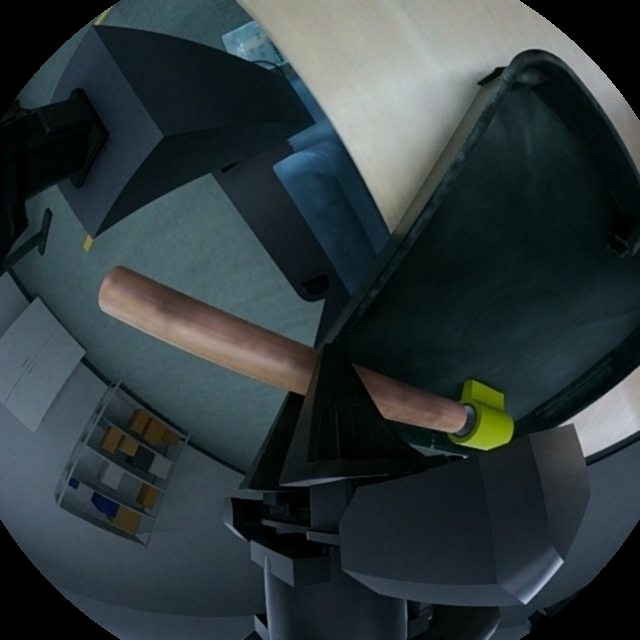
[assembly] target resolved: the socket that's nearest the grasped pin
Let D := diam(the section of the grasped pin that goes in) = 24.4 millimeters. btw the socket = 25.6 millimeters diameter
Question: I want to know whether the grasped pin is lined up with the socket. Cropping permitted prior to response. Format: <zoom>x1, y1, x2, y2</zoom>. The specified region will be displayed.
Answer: <zoom>350, 310, 540, 500</zoom>
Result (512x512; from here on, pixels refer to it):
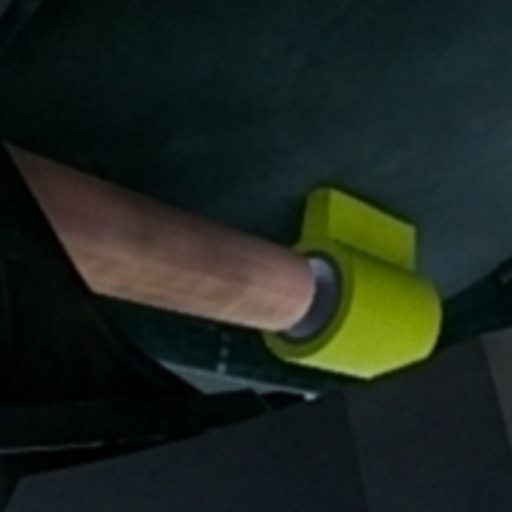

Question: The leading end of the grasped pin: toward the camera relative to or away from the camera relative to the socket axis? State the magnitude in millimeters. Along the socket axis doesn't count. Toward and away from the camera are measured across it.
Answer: Toward, 8.3 mm

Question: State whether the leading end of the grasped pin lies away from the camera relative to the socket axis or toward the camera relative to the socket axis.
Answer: Toward

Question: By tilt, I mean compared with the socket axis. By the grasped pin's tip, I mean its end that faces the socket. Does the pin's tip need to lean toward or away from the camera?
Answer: It needs to lean toward the camera.

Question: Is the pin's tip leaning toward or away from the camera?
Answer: It's leaning away from the camera.

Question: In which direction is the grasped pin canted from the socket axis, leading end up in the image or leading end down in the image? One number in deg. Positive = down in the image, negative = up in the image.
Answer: -2

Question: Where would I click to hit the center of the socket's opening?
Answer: x=305, y=297

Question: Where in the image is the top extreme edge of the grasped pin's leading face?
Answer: x=297, y=252

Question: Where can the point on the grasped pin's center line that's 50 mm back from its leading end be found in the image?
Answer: x=171, y=258

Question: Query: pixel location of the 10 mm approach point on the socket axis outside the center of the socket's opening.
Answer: x=285, y=291

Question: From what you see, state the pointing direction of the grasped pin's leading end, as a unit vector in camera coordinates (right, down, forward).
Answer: [0.87, 0.38, 0.31]

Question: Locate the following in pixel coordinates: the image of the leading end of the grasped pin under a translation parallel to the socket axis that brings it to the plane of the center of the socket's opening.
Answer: x=322, y=303

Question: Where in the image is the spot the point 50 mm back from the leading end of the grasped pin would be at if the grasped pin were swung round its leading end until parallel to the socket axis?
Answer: x=156, y=247
